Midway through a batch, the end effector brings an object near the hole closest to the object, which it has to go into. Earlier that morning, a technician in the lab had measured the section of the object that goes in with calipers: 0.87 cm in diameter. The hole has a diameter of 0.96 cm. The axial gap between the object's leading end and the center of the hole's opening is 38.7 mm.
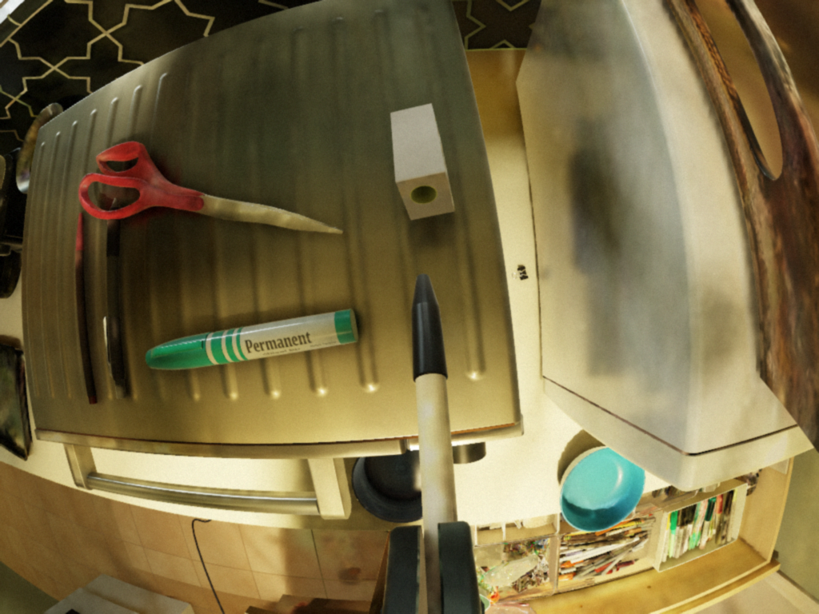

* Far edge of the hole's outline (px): [424, 203]

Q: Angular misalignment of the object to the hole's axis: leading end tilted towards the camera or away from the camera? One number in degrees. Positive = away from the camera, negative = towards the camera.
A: 7

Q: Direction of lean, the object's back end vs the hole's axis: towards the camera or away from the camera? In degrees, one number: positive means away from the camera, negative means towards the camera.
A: -7
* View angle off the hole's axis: 47°
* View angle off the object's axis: 52°
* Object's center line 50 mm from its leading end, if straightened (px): [439, 443]
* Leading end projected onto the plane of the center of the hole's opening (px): [412, 186]
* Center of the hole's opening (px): [423, 194]
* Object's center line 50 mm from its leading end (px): [435, 439]

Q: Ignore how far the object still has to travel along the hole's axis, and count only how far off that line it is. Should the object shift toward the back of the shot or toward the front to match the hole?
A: Toward the back

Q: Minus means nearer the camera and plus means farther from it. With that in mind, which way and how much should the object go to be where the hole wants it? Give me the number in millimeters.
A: +5.1 mm
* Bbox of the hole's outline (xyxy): [410, 185, 436, 203]

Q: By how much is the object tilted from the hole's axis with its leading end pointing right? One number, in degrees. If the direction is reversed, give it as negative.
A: 1

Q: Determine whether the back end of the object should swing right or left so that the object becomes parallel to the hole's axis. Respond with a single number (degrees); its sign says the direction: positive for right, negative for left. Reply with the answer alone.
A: 1
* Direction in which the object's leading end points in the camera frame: [-0.04, -0.83, 0.55]
